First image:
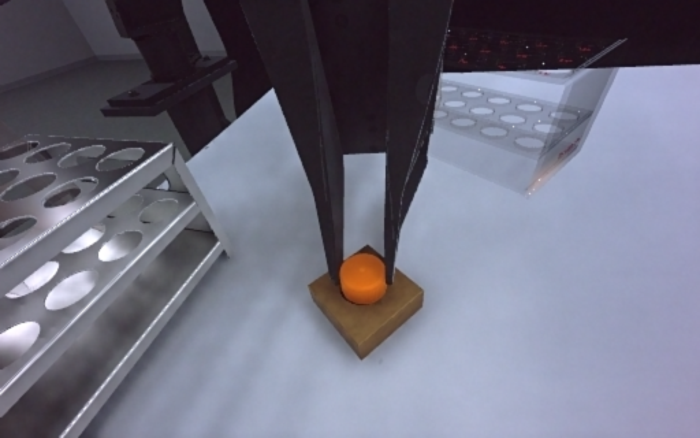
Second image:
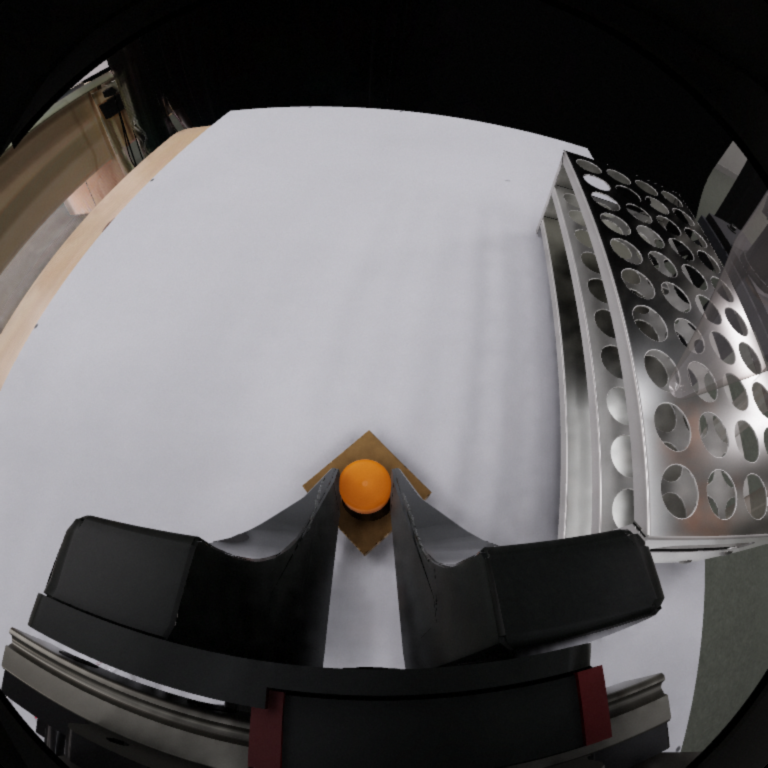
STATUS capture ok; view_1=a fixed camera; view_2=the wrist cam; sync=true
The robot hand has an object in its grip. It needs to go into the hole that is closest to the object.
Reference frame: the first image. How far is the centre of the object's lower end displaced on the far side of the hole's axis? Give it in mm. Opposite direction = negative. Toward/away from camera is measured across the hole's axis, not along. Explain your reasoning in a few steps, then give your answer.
The first image: leading end at x=364, y=284, hole at x=362, y=283
The second image: leading end at x=365, y=489, hole at x=368, y=494
Let g be the gap along the axis, d the offset away from the first image's camera, and s the offset to the right in the first image
s ≈ 0.7 mm
In the first image it looks -0.7 mm out along the axis: 0.58 g + 0.82 d = -0.7
In the second image it looks 2.3 mm out along the axis: 0.21 g - 0.97 d - 0.13 s = 2.3
Solving: g = 1.7 mm, d = -2.1 mm
Answer: -2.1

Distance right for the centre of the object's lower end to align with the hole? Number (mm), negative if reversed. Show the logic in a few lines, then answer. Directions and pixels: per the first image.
Leading end at x=364, y=284, hole at x=362, y=283
Gap along the axis ≈ 1.7 mm
Pushed straight in, it lands at x=364, y=286
Its miss has a component of 1.4 px right
Scale that way ≈ 2.11 px/mm
Offset = 1.4 / 2.11 = 0.7 mm
Answer: -0.7

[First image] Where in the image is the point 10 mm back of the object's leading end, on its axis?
x=362, y=271

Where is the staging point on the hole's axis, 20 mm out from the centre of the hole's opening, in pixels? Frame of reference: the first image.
x=358, y=256

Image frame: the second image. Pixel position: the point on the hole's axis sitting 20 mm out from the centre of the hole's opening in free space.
x=367, y=483

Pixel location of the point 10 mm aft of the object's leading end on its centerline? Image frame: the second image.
x=364, y=484

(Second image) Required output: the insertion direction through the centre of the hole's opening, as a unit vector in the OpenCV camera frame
[-0.03, 0.49, 0.87]

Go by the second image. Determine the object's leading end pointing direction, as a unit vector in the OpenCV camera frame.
[-0.01, 0.47, 0.88]

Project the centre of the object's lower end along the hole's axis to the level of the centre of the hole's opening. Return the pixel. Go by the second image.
x=365, y=490

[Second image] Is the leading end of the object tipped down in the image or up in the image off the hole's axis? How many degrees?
1° up
